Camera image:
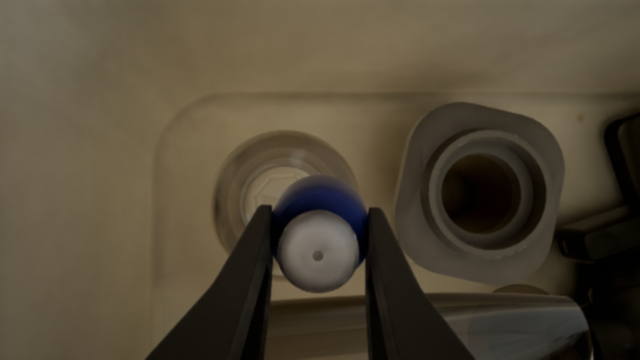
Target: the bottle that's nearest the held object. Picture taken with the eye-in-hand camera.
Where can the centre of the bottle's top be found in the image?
(285, 206)
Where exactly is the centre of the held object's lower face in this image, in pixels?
(320, 221)
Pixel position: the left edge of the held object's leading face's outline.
(272, 220)
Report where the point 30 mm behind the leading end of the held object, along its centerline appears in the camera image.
(318, 255)
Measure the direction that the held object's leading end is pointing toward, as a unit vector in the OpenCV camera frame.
[0.02, -0.18, 0.98]
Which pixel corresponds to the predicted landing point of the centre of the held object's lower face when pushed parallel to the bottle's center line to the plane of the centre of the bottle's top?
(319, 221)
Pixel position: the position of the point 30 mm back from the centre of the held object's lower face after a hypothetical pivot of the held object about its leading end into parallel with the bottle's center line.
(328, 226)
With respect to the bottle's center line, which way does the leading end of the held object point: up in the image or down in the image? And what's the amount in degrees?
up, 13 degrees
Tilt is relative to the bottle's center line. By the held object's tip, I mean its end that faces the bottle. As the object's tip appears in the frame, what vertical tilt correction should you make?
Tip tilted down
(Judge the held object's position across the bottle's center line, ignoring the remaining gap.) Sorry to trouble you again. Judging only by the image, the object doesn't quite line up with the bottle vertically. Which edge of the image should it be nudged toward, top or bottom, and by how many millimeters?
Top, 4 mm
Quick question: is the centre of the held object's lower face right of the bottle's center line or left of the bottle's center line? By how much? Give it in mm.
right, 10 mm
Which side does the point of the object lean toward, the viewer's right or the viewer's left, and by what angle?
The viewer's right, 5°
